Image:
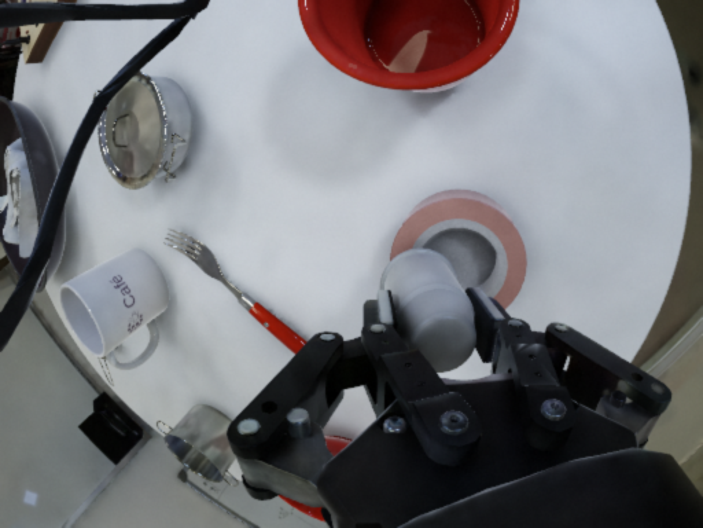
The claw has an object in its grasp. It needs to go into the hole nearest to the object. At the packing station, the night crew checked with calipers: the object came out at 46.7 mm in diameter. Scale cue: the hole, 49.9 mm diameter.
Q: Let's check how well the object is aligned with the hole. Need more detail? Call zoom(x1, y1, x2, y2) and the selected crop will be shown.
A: zoom(300, 180, 530, 410)
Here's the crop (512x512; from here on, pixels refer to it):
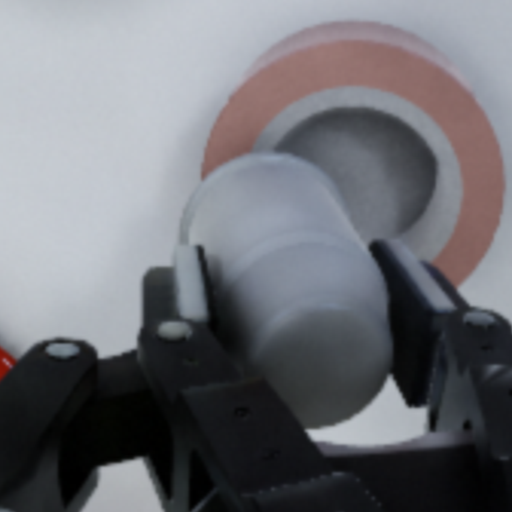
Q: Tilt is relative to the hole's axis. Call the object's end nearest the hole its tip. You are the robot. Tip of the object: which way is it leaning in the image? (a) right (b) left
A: b
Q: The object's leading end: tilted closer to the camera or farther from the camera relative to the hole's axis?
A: Farther
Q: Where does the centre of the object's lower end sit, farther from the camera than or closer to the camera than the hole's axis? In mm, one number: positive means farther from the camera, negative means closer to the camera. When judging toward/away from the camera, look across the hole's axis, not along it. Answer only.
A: 11.5
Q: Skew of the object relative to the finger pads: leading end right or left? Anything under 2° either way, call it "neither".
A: neither
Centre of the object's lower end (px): (264, 234)
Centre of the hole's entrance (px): (352, 195)
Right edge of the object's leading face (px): (346, 240)
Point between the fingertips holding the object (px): (285, 280)
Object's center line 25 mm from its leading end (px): (280, 271)
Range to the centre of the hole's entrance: 20.6 cm
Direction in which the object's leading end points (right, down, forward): [0.03, -0.29, 0.96]
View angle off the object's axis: 22°
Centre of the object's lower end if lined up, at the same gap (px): (352, 209)
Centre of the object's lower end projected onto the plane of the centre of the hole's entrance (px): (268, 220)
